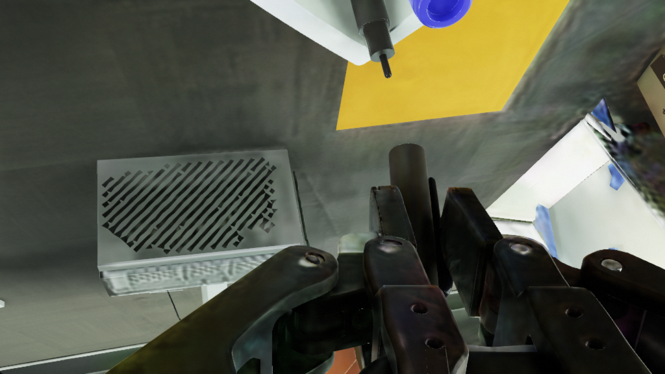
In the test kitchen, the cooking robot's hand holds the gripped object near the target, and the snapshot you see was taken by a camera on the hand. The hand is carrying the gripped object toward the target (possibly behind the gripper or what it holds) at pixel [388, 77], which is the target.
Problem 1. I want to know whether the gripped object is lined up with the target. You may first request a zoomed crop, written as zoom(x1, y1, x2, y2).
zoom(300, 40, 500, 240)
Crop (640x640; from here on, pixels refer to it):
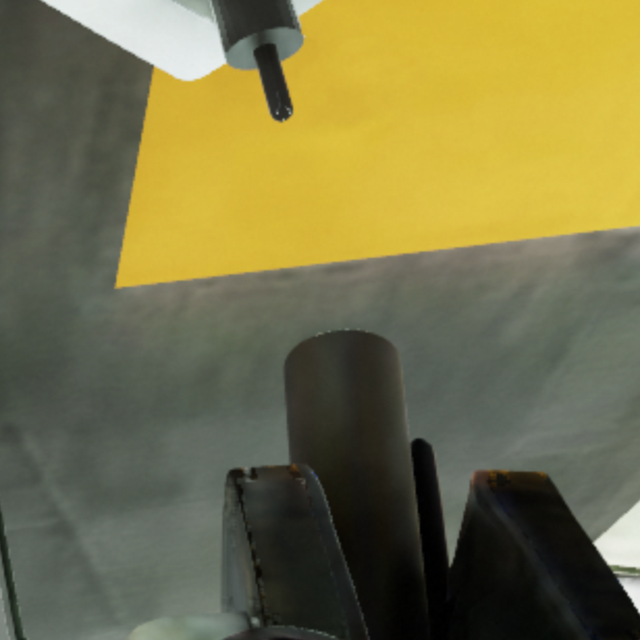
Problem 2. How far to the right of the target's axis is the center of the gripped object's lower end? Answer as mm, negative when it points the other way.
-1.1
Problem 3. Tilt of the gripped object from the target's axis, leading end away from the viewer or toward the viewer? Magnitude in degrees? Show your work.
If it were straight, the gripped object would be seen about 63° from end-on
It's seen about 55° from end-on
Its tail end leans 63 - 55 = 8° toward the viewer, so its leading end points away from the viewer
=> Away, 8°
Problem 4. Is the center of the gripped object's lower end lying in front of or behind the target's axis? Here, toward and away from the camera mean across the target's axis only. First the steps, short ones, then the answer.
Leading end at (341, 363), target at (283, 118)
Gap along the axis ≈ 29.4 mm
Pushed straight on, it lands at (279, 139)
Its miss has a component of 19.5 px away from the viewer
Scale that way ≈ 5.09 px/mm
Offset = 19.5 / 5.09 = 3.8 mm
=> Behind
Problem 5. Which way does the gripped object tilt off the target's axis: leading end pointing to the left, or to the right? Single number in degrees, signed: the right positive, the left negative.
8
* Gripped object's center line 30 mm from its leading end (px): (364, 613)
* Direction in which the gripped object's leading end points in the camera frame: [0.00, -0.84, 0.54]
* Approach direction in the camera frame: [-0.18, -0.89, 0.43]
